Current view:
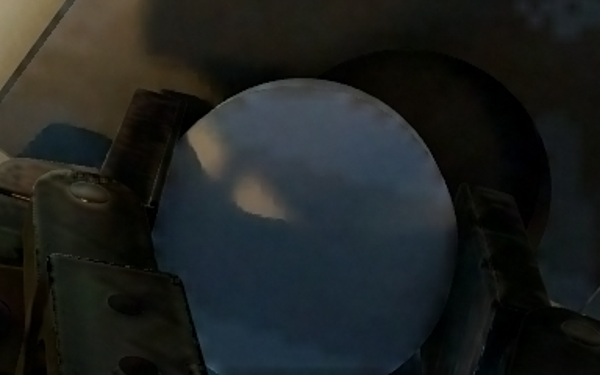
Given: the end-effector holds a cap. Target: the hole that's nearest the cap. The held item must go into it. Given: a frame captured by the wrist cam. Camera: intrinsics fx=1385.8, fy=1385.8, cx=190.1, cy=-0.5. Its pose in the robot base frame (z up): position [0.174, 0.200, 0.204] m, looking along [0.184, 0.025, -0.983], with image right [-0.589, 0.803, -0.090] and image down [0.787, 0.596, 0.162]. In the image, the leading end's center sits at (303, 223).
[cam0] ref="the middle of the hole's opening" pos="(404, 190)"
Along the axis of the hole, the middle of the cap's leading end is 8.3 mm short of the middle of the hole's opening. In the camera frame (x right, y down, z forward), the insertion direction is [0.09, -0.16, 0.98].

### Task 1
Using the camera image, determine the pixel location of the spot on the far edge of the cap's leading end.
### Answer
(315, 367)
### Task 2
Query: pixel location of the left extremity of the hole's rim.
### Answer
(260, 200)
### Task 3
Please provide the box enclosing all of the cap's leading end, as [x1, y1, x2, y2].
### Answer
[160, 79, 449, 366]
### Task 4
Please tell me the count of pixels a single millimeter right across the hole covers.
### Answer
7.2
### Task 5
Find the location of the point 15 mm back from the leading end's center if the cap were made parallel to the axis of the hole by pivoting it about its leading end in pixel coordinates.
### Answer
(302, 261)
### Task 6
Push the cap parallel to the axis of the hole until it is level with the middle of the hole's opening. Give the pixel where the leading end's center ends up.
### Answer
(304, 204)
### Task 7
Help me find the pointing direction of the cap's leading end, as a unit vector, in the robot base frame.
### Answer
[0.11, 0.12, -0.99]
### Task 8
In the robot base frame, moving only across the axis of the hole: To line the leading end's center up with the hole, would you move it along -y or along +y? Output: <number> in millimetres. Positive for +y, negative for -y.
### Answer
+9.9
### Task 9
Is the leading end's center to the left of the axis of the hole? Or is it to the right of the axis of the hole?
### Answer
Left
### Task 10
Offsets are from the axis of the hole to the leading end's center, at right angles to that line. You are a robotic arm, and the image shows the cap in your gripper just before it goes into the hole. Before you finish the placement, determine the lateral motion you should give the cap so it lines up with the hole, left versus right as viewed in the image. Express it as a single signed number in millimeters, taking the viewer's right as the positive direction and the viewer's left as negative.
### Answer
+14.2 mm
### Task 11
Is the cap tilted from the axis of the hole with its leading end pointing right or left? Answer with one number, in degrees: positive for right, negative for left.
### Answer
+1
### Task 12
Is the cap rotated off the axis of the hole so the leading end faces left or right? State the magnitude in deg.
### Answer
Right, 1 deg
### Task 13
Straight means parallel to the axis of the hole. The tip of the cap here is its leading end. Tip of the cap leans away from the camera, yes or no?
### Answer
Yes
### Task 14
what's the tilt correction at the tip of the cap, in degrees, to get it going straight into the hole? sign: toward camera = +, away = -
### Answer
+9°
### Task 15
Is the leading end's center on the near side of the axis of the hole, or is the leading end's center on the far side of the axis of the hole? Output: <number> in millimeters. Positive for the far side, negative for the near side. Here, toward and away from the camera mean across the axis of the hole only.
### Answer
+1.0
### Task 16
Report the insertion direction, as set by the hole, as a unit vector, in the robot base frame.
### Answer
[0.00, 0.00, -1.00]
